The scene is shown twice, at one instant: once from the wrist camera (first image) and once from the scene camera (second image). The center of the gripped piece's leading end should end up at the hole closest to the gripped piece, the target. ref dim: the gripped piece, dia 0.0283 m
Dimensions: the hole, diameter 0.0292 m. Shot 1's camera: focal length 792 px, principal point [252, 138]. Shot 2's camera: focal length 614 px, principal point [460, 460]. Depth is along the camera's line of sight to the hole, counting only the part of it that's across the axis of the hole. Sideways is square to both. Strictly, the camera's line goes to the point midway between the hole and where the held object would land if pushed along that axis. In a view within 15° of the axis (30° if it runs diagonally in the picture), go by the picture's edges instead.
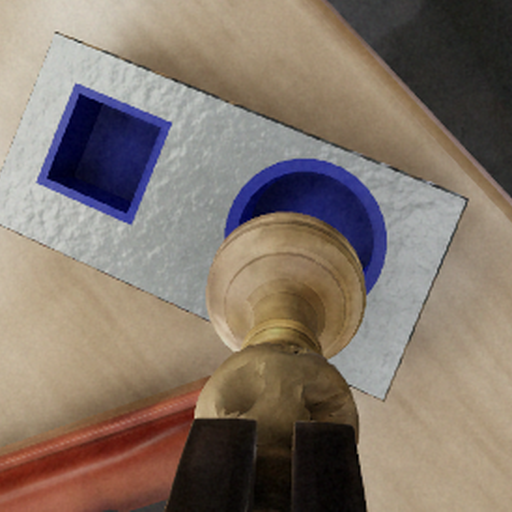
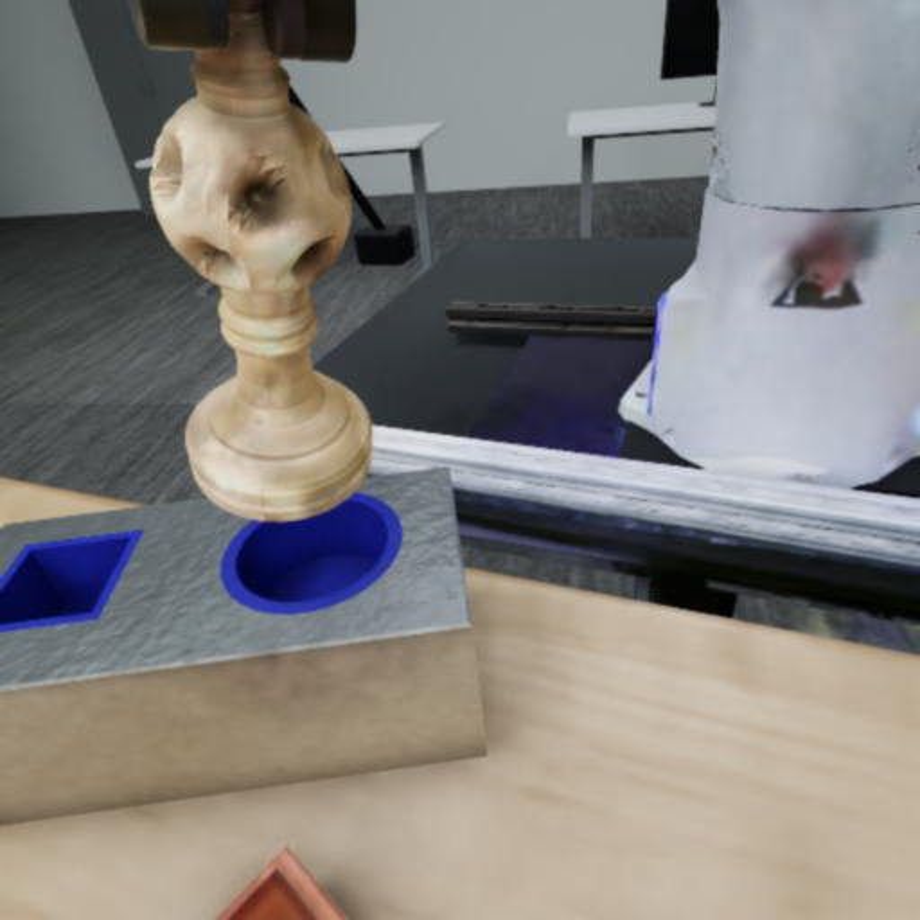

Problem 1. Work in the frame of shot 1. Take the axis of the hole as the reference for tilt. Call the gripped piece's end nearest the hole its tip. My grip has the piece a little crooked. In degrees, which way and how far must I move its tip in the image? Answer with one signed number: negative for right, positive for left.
-6°
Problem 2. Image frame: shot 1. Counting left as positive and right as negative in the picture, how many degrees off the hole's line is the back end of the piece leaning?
-6°
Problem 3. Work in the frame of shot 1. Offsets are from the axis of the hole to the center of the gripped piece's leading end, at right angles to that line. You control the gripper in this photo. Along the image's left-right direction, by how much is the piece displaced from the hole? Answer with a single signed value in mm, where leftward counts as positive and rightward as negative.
+0.8 mm
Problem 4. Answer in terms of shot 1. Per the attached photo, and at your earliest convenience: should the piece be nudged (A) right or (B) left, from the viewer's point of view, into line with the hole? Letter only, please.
A
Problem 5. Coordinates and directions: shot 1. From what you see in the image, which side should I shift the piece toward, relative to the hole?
The right
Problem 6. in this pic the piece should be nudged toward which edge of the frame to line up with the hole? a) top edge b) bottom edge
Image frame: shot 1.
a
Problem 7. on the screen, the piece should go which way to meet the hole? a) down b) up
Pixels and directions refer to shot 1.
b
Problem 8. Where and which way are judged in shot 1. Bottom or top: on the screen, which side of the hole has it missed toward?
bottom
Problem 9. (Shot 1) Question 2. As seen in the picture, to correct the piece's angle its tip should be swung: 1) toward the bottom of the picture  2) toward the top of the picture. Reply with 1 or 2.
1
